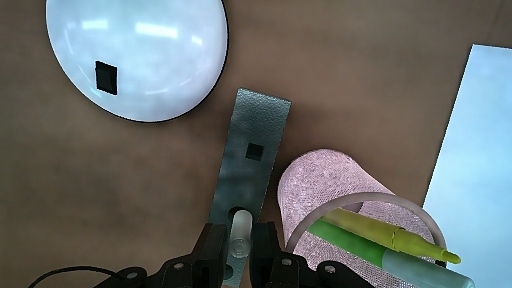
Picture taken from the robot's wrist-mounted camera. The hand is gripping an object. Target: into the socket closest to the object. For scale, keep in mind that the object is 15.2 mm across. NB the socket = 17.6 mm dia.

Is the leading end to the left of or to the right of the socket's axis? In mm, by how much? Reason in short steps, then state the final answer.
Leading end at (243, 218), socket at (238, 216)
Gap along the axis ≈ 2.6 mm
Pushed straight in, it lands at (243, 216)
Its miss has a component of 5.0 px to the right
Scale that way ≈ 1.2 px/mm
Offset = 5.0 / 1.2 = 4.2 mm
=> 4.2 mm right
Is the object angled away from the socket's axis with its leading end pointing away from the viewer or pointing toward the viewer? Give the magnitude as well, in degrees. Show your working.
If it were straight, the object would be seen about 31° from end-on
It's seen about 30° from end-on
Its back end leans 31 - 30 = 1° toward the viewer, so its leading end points away from the viewer
=> 1 degree away
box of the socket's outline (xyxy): [227, 206, 248, 225]
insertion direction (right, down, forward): [0.03, -0.24, 0.97]
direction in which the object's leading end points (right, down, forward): [0.01, -0.22, 0.97]
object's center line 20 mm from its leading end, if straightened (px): (240, 232)
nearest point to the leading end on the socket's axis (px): (237, 217)
